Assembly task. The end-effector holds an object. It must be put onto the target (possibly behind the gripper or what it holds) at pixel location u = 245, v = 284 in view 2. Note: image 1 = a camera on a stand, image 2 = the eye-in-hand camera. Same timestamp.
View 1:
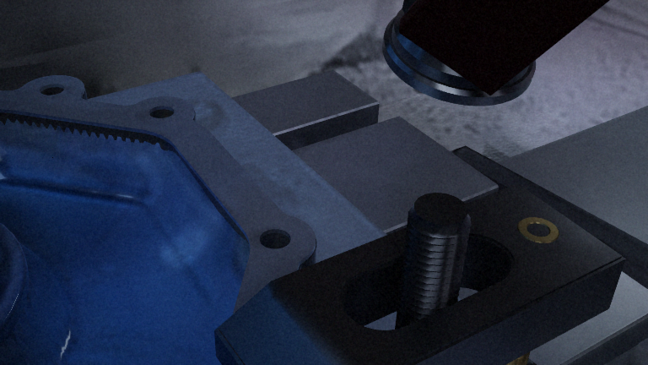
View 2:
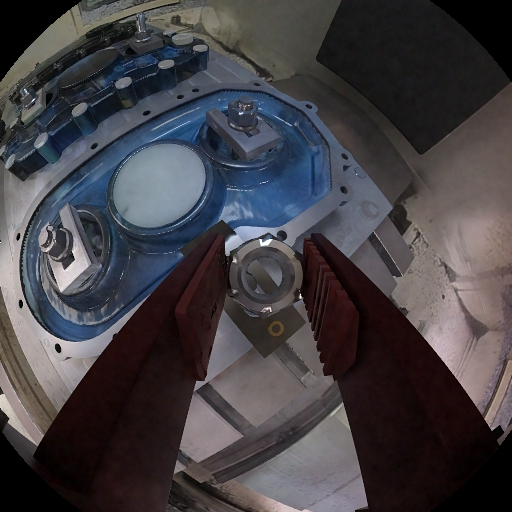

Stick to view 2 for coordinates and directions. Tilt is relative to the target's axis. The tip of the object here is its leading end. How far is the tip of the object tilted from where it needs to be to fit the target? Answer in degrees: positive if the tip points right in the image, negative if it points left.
+9.8°
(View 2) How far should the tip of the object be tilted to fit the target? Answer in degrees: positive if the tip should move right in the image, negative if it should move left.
-9.8°
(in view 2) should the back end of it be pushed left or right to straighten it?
right
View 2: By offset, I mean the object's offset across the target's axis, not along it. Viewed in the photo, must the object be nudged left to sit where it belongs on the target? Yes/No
Yes
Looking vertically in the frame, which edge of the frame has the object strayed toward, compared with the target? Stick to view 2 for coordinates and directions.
The top edge
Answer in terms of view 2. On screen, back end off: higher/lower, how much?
Lower, 6.4°
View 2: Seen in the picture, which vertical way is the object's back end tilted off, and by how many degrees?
Down, 6.4°
